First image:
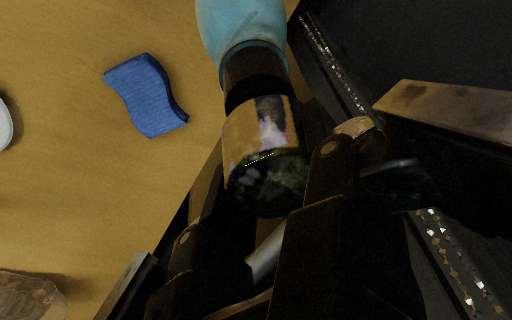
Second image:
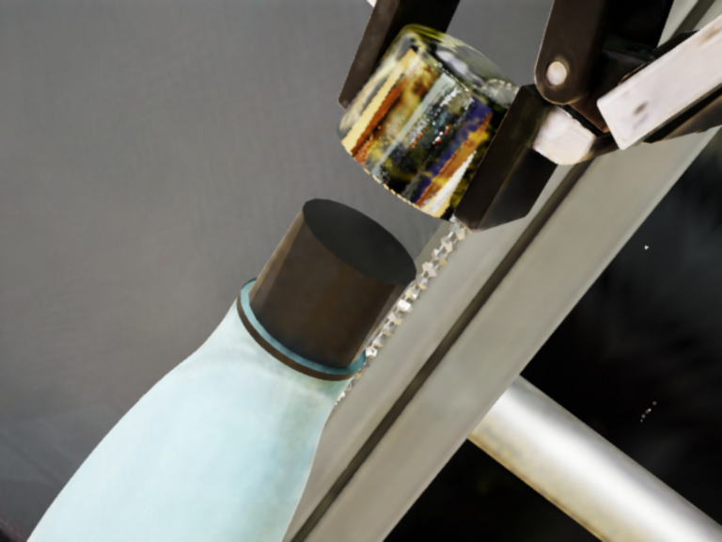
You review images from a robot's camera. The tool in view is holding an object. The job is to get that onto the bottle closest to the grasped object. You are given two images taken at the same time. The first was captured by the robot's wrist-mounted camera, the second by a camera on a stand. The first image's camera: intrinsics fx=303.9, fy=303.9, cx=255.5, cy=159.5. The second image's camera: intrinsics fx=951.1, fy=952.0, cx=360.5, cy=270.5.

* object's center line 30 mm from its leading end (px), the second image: (477, 70)
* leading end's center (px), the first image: (268, 133)
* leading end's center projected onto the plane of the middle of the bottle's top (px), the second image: (357, 237)
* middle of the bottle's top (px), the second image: (360, 239)
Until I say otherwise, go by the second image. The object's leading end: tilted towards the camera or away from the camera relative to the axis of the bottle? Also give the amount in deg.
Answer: towards, 1°
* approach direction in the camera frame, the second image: [-0.51, 0.76, 0.41]
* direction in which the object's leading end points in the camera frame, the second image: [-0.56, 0.73, 0.38]
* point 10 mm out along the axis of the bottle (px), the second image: (381, 208)
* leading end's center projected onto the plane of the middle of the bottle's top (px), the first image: (262, 105)
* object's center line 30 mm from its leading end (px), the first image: (281, 191)
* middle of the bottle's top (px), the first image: (261, 106)
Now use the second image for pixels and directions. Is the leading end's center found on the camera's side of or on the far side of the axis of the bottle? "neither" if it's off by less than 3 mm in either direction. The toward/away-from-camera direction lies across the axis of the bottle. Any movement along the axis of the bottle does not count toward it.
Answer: neither
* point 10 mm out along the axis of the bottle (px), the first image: (263, 119)
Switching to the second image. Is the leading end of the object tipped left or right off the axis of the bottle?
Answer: left
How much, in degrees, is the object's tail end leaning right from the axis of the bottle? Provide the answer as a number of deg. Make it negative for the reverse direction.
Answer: 3
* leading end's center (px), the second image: (401, 171)
